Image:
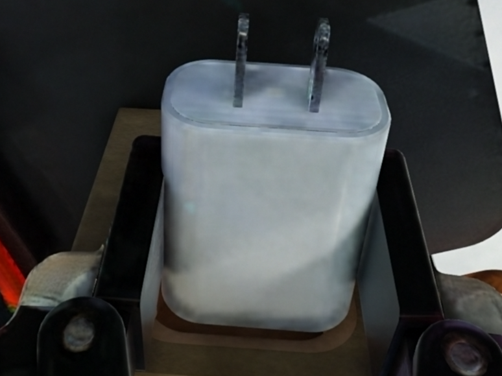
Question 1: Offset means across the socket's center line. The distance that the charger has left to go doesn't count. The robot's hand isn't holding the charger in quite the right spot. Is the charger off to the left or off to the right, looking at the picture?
It's off to the right.
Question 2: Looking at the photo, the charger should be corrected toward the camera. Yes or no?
No
